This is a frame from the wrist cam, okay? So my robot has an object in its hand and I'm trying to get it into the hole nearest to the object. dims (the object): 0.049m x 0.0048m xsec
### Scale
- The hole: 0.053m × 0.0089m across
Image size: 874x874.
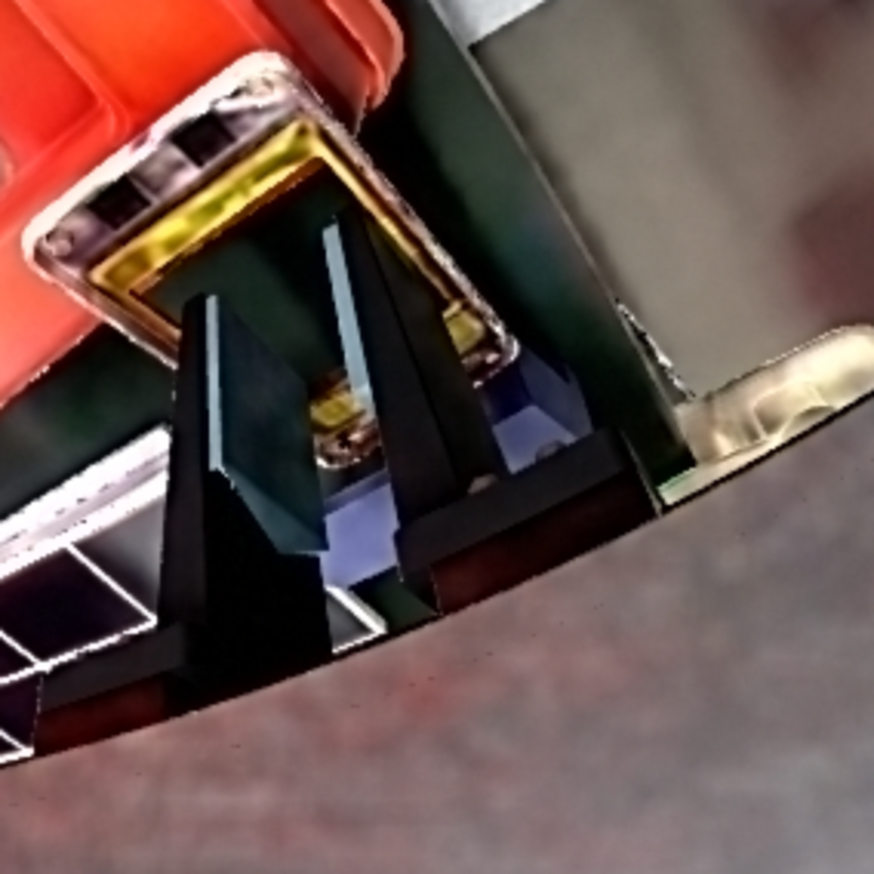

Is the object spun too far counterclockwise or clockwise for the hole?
Counterclockwise
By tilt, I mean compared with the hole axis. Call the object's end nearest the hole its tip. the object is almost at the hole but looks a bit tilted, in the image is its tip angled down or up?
its tip is angled down.
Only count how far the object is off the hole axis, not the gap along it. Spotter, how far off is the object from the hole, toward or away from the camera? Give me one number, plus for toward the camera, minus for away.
+14.3 mm
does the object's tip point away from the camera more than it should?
yes
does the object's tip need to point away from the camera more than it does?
no
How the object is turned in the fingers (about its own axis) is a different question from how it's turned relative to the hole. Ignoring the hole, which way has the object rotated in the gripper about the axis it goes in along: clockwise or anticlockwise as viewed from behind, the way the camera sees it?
anticlockwise
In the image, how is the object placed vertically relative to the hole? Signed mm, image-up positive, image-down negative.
+15.9 mm
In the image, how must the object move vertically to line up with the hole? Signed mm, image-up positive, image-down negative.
-15.9 mm
